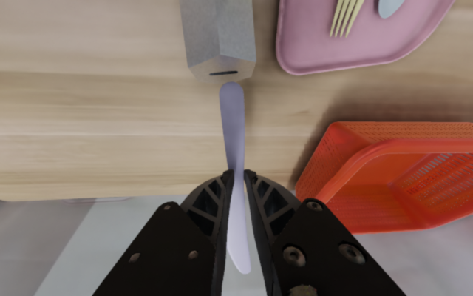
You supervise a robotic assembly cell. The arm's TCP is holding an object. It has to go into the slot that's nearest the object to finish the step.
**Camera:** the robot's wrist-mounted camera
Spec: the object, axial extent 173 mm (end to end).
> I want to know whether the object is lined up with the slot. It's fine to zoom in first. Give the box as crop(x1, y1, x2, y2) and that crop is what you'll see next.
crop(160, 60, 280, 180)
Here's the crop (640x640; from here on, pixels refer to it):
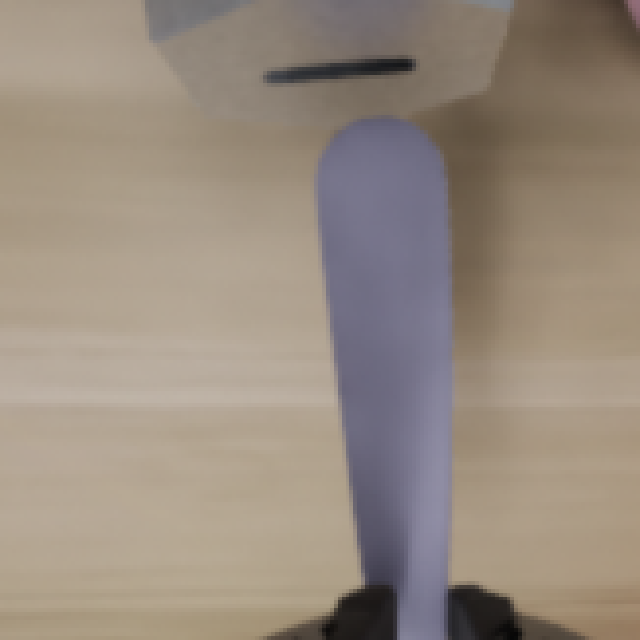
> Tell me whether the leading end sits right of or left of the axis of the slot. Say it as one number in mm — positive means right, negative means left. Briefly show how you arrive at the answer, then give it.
Leading end at (380, 117), slot at (340, 70)
Gap along the axis ≈ 6.2 mm
Pushed straight in, it lands at (375, 72)
Its miss has a component of 35.4 px right
Scale that way ≈ 6.89 px/mm
Offset = 35.4 / 6.89 = 5.1 mm
Final answer: 5.1
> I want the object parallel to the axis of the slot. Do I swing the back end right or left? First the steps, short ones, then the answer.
Leading end at (380, 117)
50 mm back along its center line: (392, 456)
If it were straight, that would be at (412, 455)
The difference has a component of 19.4 px left
At about 6.39 px/mm, that's 19.4 / 6.39 = 3.0 mm
Its back end leans asin(3.0 / 50) = 3° that way, so its leading end points right
Final answer: Right
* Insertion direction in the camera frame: [-0.10, -0.99, -0.12]
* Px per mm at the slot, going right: 7.0
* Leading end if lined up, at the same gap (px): (344, 116)
